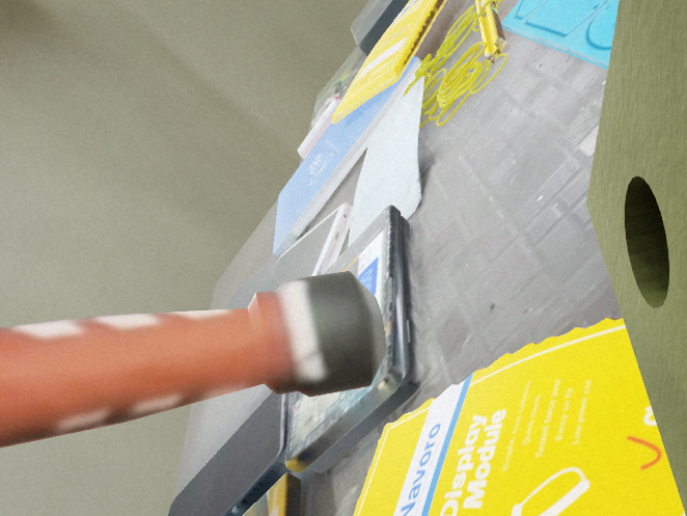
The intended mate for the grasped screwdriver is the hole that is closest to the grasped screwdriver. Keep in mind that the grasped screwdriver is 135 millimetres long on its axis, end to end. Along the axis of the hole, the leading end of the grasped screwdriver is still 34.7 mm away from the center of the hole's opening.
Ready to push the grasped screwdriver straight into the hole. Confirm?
No. Swing the grasped screwdriver's back end 5° toward the bottom of the picture and 13° away from the viewer, pivoting on its leading end. Shift the grasped screwdriver 1.7 mm toward the top of the picture and 4.6 mm toward the viewer. Then push it straight in.
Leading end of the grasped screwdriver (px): [379, 326]
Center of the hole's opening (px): [645, 244]
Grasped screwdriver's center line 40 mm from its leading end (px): [57, 377]
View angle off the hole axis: 73°
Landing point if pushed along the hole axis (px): [637, 260]
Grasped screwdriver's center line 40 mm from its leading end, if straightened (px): [95, 399]
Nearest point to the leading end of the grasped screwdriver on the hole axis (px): [373, 314]
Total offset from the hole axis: 4.9 mm
